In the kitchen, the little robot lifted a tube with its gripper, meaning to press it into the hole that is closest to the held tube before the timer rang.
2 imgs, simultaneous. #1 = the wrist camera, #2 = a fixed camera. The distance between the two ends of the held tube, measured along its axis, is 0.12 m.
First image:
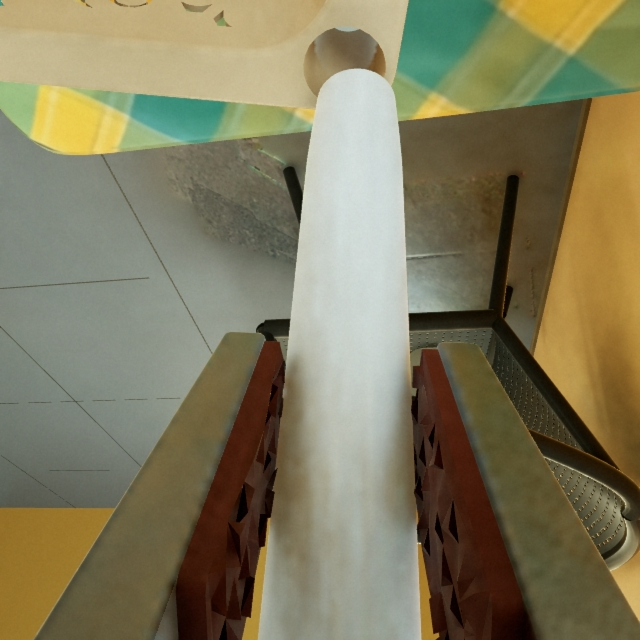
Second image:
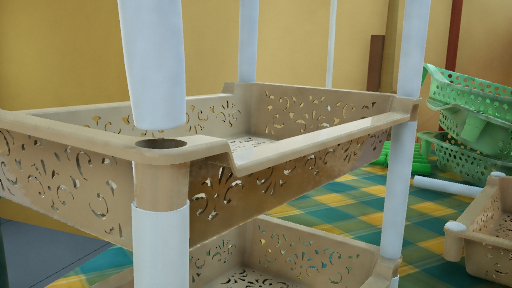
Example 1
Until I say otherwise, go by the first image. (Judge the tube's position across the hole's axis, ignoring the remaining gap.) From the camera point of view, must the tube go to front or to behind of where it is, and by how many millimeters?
To front, 3.0 mm
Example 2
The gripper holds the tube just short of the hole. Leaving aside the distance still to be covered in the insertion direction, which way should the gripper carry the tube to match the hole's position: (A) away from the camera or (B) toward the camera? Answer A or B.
B
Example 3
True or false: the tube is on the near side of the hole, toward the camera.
False
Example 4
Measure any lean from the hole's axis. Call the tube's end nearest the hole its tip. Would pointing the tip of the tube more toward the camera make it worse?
Yes
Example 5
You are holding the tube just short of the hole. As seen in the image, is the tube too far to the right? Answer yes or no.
Yes
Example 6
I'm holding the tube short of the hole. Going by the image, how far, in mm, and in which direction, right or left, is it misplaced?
2.7 mm, right
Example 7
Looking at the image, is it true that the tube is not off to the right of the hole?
No
